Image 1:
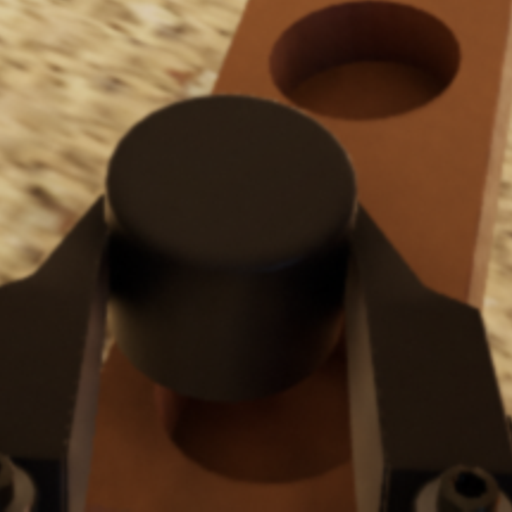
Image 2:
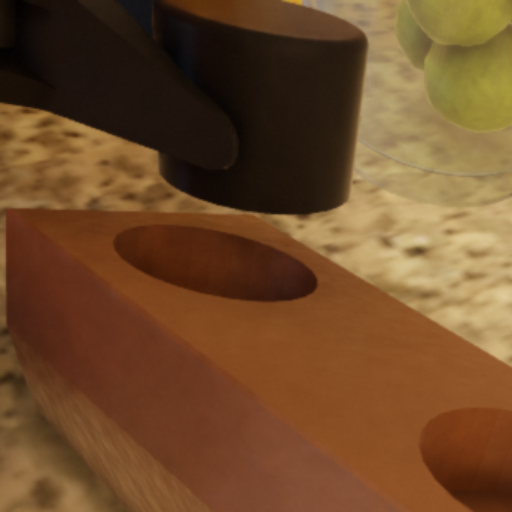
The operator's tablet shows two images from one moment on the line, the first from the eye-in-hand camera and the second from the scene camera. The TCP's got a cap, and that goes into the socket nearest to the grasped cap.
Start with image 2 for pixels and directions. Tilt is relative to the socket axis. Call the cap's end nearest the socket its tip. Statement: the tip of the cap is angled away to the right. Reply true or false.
true
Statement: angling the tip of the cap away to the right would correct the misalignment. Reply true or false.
false
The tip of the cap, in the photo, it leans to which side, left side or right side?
right
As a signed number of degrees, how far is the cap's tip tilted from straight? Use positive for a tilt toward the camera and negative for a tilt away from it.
-6°
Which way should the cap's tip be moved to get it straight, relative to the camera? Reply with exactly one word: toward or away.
toward
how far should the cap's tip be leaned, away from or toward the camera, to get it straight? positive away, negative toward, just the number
-6°
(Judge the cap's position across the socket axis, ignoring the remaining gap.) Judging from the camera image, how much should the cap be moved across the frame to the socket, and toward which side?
4 mm toward the left
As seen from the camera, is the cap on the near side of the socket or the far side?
far
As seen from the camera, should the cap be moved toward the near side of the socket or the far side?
near
